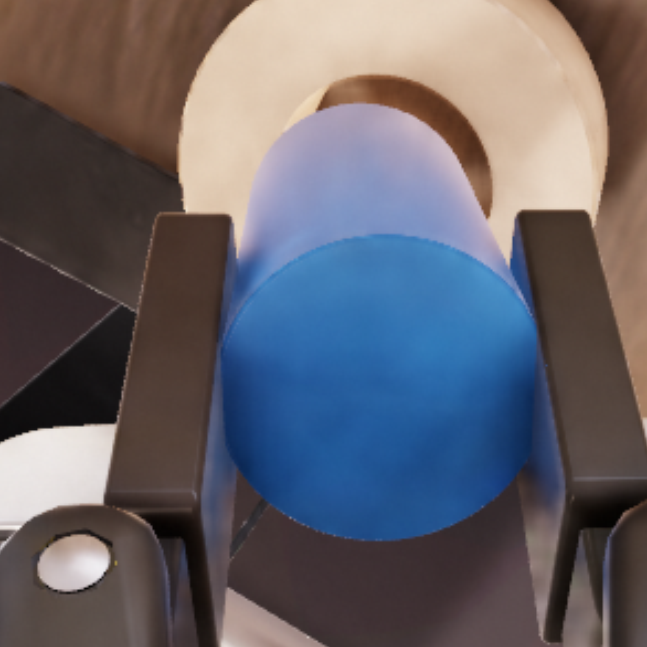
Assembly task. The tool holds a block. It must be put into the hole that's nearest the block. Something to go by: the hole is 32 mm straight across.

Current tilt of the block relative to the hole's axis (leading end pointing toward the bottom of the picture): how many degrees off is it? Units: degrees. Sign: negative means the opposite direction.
1

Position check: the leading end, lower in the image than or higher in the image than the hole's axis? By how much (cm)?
0.0 cm

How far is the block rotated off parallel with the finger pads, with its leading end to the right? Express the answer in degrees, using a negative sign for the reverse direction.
-1

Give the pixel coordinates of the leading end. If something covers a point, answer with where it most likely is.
(360, 213)

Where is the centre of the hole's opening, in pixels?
(381, 187)

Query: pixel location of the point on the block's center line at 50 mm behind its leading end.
(379, 356)

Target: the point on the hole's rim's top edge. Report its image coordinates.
(378, 74)

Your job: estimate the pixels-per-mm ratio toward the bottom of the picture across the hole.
6.8

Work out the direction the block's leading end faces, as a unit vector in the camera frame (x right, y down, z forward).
[-0.10, -0.37, 0.92]

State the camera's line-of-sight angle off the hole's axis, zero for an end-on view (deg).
21 degrees

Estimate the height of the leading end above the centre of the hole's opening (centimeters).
1.2 cm

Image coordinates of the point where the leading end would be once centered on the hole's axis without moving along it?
(360, 212)

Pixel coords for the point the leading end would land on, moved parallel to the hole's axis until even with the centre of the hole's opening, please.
(381, 188)
